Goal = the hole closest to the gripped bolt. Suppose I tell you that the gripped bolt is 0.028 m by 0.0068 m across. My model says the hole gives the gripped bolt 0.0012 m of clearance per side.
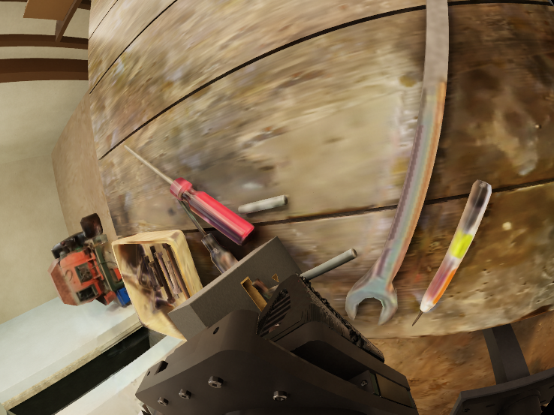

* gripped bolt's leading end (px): (265, 294)
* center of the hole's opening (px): (257, 297)
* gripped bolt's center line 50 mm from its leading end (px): (314, 272)
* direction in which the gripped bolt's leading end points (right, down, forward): [-0.59, 0.52, 0.61]
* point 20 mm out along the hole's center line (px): (276, 289)
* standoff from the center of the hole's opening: 2.4 mm
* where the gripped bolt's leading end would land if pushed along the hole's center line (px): (263, 295)

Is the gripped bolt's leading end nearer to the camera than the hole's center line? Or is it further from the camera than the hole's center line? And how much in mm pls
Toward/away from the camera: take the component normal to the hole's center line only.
further, 7.3 mm

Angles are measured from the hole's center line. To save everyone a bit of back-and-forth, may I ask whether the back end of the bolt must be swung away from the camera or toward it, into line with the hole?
Away

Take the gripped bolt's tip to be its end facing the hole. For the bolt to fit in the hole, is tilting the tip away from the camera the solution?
No

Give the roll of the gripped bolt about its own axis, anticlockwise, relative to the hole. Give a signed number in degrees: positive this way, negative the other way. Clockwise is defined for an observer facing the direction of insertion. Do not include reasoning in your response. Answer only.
15

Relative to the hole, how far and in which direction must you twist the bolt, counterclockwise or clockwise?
Twist it 15° clockwise.

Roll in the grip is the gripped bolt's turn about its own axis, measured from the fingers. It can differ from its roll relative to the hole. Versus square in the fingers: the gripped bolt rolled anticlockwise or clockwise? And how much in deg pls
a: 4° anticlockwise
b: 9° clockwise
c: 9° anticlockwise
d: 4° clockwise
d
